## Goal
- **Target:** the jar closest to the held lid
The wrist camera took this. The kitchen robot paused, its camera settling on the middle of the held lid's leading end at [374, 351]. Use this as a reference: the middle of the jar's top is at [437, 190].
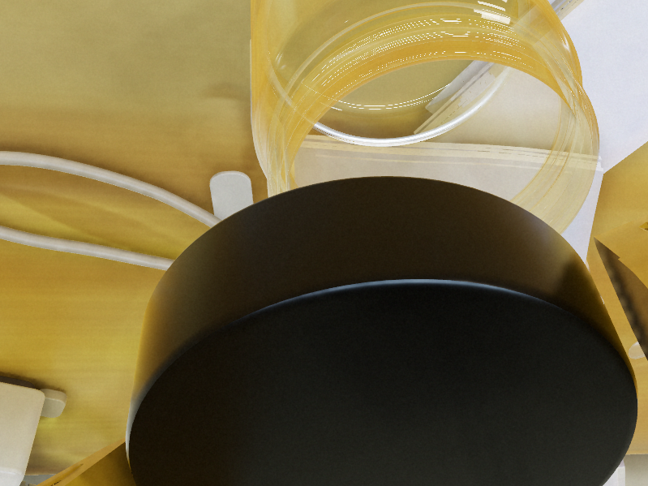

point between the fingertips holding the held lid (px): [394, 391]
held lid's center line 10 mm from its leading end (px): [385, 429]
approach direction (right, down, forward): [-0.12, -0.68, 0.72]
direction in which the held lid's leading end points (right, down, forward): [-0.10, -0.65, 0.76]
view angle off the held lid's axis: 50°
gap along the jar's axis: 26 mm
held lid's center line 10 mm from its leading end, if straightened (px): [387, 431]
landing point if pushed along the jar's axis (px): [351, 197]
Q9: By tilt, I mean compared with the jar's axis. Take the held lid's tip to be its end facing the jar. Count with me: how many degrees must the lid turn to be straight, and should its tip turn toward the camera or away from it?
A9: 3 degrees, toward the camera.
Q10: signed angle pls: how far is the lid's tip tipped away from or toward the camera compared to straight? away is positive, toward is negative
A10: +3°
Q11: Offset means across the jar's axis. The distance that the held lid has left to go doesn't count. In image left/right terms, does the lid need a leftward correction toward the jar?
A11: No
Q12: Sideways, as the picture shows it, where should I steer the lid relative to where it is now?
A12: Further right
